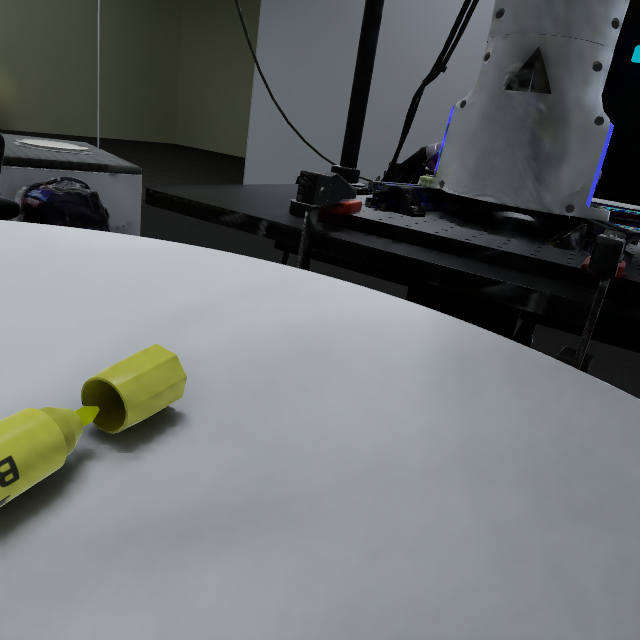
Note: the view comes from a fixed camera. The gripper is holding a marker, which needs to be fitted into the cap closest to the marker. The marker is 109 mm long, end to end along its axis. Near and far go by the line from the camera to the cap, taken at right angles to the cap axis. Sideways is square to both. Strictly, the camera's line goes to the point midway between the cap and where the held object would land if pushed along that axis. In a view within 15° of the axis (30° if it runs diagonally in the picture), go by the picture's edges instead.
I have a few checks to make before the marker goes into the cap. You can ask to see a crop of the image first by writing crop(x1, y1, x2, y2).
crop(0, 360, 160, 520)
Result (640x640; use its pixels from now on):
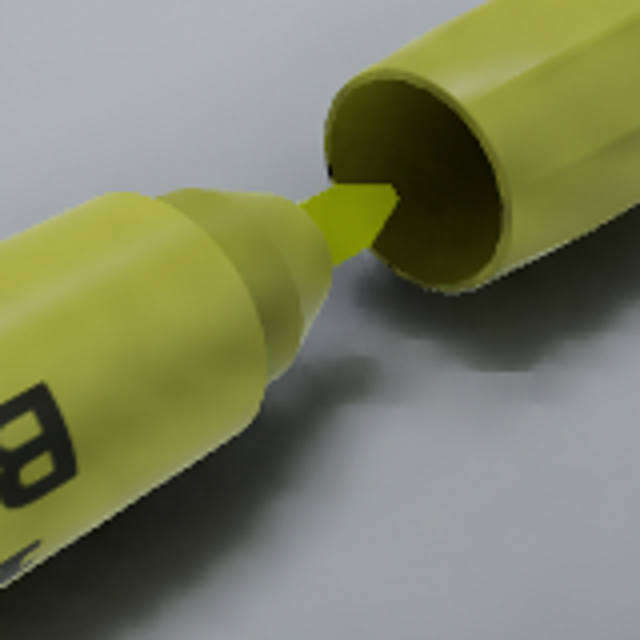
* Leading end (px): (377,200)
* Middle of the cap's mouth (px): (414,182)
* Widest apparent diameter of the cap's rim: 224 px
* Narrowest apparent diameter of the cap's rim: 150 px
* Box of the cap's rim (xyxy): [329, 79, 501, 284]
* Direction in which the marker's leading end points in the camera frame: [0.36, -0.26, 0.89]
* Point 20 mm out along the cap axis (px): (148,329)
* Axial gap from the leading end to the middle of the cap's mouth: 0.26 cm
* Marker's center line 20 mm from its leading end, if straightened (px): (100,352)
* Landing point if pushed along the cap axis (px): (408,183)

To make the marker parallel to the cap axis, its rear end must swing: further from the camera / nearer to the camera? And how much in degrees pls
Further, 1°

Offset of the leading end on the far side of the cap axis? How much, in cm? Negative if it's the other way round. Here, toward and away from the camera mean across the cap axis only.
+0.06
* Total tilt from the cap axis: 1°
